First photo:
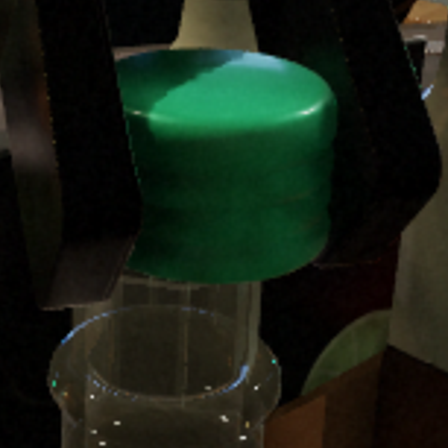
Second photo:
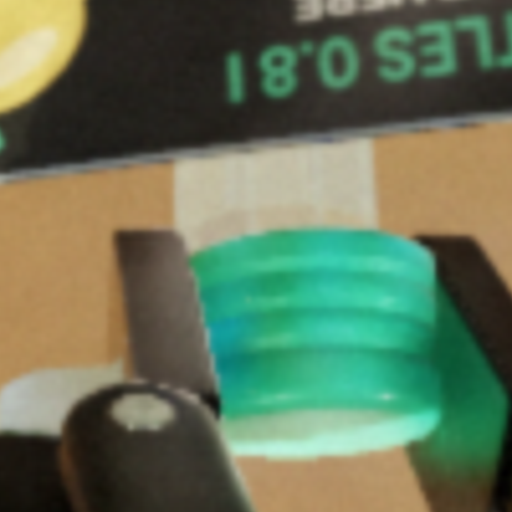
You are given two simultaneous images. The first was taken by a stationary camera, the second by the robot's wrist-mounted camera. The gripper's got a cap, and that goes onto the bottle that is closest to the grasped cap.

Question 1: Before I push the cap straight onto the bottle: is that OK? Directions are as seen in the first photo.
No. Move the cap 4 mm to the left. Then push it straight on.
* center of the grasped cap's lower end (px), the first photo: (204, 232)
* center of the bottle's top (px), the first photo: (169, 245)
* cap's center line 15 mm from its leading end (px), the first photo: (211, 97)
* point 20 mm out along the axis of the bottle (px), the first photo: (176, 68)
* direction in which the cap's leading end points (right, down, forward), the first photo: [-0.03, 0.95, 0.30]
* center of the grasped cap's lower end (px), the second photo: (305, 265)
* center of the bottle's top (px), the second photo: (278, 233)
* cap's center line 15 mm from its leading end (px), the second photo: (311, 414)
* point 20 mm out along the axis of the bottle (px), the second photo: (285, 436)
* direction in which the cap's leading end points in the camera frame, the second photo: [0.02, -0.95, 0.31]
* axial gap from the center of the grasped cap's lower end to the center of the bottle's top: 2 mm
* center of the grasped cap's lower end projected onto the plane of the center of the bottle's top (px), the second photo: (304, 242)
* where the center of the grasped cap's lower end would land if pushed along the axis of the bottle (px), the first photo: (203, 253)

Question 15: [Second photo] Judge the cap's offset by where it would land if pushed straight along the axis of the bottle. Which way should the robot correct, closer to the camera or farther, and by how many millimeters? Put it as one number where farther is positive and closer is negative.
-3 mm
